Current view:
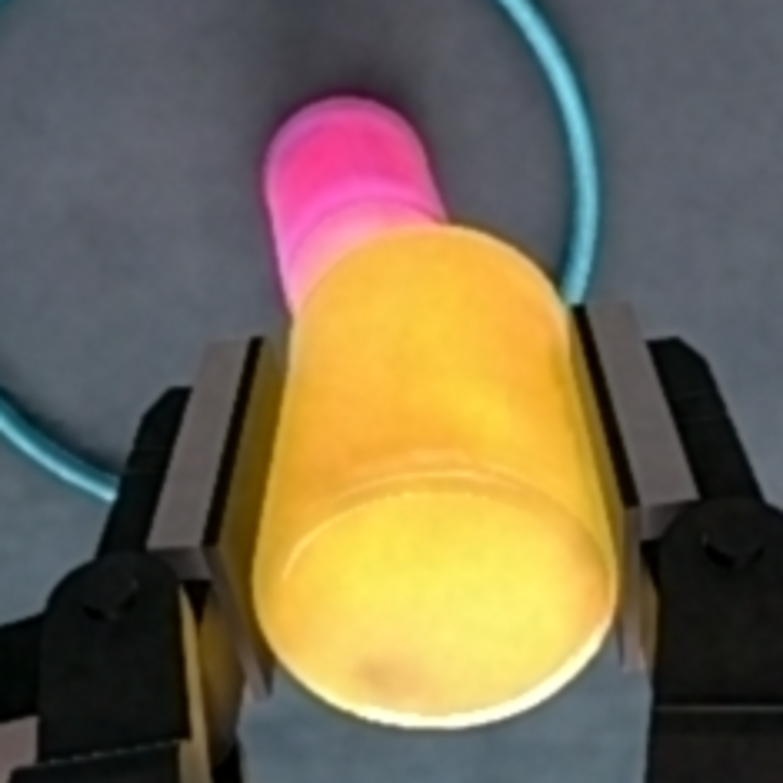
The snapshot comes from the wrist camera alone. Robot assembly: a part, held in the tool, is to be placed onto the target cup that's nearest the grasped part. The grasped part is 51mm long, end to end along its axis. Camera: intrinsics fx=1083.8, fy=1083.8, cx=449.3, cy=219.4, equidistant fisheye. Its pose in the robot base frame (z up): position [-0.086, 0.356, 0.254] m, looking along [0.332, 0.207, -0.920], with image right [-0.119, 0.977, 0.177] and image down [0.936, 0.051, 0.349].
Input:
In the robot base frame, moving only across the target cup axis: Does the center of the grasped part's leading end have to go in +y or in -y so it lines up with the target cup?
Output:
-y

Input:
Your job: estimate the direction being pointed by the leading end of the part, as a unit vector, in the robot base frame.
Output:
[-0.02, 0.15, -0.99]

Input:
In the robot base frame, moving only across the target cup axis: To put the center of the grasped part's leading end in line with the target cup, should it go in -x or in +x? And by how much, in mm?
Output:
+x, 2.5 mm

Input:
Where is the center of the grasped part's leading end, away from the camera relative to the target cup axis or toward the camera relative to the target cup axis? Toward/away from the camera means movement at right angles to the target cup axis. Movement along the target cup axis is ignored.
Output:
Toward

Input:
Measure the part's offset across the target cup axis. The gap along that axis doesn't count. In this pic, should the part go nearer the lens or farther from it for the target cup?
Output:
Farther

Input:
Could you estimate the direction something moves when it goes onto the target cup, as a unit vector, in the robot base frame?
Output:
[0.00, 0.00, -1.00]

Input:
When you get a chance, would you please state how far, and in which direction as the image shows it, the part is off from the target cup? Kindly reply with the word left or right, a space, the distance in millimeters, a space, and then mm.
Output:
right 4.4 mm

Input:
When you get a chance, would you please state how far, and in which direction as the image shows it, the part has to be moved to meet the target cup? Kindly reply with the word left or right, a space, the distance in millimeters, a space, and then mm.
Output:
left 4.4 mm

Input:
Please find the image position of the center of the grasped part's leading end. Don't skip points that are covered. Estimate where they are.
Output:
(430, 355)

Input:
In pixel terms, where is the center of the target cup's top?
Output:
(376, 285)

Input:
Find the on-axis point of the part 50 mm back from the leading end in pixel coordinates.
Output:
(435, 605)

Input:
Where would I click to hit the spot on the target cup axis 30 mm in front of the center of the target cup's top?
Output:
(402, 377)

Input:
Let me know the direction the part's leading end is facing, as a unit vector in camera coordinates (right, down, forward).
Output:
[-0.02, -0.36, 0.93]

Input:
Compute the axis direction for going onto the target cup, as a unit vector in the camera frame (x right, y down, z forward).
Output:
[-0.18, -0.35, 0.92]

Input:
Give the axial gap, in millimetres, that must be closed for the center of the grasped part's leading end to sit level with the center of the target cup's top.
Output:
28.4 mm

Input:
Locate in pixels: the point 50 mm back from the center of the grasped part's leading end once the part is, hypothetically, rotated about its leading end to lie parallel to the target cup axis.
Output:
(517, 599)

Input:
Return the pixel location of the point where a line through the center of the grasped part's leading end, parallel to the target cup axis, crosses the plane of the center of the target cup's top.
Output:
(401, 271)
